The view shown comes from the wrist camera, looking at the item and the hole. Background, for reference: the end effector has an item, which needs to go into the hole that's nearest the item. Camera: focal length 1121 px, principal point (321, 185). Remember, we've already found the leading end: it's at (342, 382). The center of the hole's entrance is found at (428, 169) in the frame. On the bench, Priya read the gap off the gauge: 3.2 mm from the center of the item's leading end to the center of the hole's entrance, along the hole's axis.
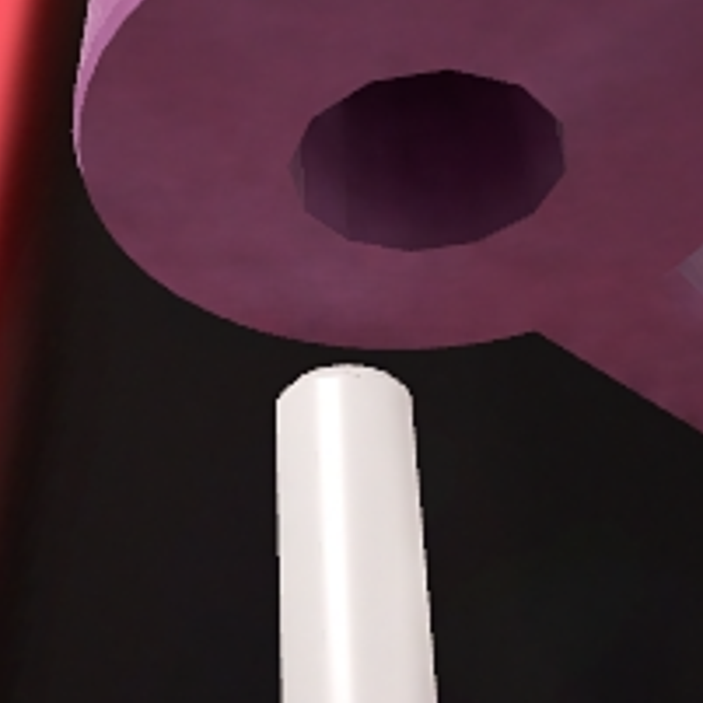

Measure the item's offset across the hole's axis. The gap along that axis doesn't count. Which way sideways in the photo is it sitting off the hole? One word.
left
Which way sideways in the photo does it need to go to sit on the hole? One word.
right
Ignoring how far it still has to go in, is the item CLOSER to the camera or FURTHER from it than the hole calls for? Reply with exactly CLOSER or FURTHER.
FURTHER
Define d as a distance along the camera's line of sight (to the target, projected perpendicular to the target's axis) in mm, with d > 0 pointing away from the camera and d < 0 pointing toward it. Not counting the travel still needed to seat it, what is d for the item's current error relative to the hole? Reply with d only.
7
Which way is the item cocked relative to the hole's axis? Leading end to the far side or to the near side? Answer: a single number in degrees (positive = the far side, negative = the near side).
-9
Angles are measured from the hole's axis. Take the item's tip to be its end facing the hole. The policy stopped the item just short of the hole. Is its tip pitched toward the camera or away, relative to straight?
Its tip is pitched toward the camera.
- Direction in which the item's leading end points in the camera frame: [-0.04, -0.86, 0.50]
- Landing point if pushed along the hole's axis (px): (339, 305)
